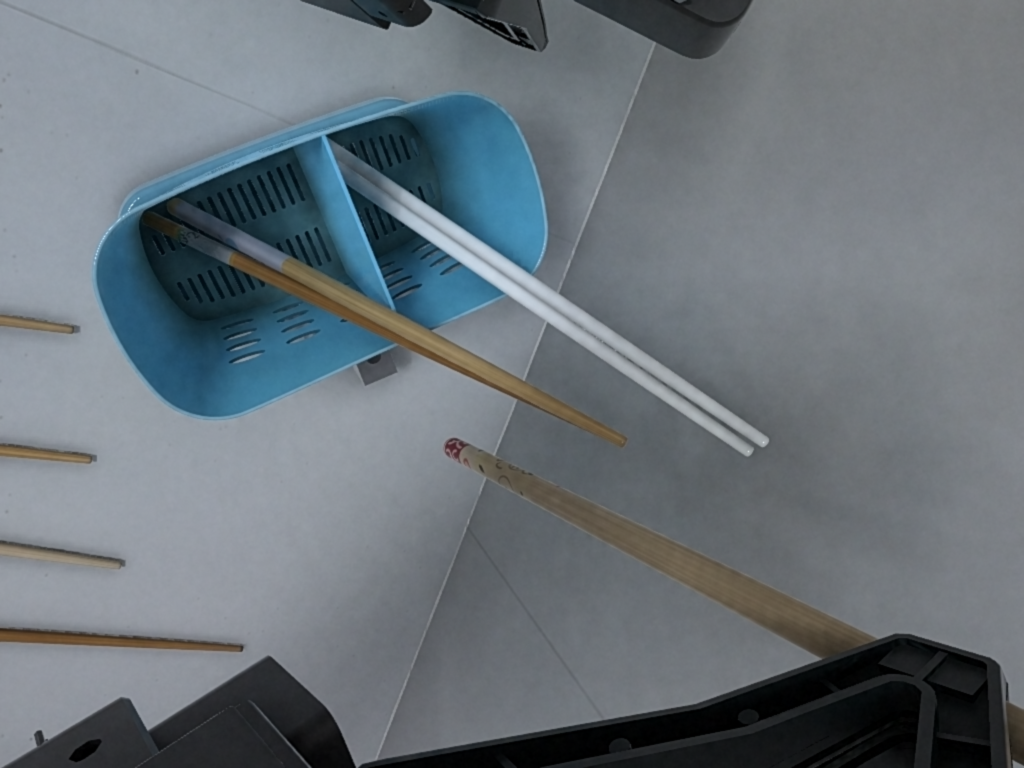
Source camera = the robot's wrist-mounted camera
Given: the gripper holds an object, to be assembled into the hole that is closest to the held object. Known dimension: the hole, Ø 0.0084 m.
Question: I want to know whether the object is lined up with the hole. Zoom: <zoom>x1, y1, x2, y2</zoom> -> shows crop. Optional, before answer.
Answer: <zoom>280, 270, 540, 530</zoom>
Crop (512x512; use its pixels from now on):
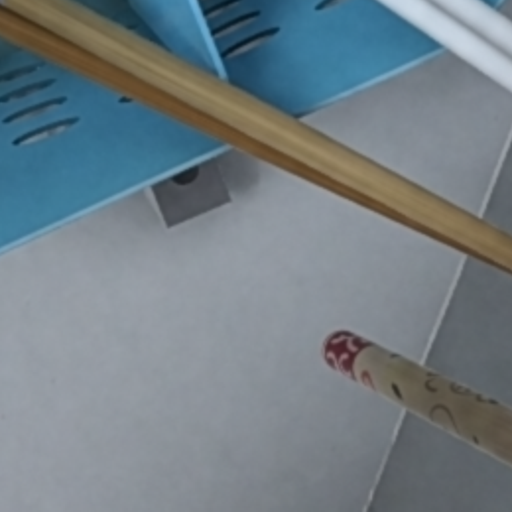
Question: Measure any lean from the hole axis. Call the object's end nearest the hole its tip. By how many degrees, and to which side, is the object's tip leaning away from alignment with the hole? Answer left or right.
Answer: 4 degrees, left
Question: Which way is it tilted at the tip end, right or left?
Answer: left
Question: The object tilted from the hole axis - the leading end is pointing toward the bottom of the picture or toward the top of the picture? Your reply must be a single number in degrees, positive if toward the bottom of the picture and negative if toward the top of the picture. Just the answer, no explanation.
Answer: 11
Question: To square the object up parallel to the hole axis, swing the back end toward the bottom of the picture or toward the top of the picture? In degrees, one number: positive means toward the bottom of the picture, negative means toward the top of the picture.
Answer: 11
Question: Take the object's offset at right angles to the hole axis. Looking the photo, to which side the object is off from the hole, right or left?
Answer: Left
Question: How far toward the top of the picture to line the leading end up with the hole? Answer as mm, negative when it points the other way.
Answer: -14.2
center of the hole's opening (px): [183, 170]
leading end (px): [338, 348]
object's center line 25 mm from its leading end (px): [395, 377]
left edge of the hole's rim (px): [168, 172]
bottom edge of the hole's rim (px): [184, 185]
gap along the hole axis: 156.2 mm
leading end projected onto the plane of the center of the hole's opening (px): [157, 122]
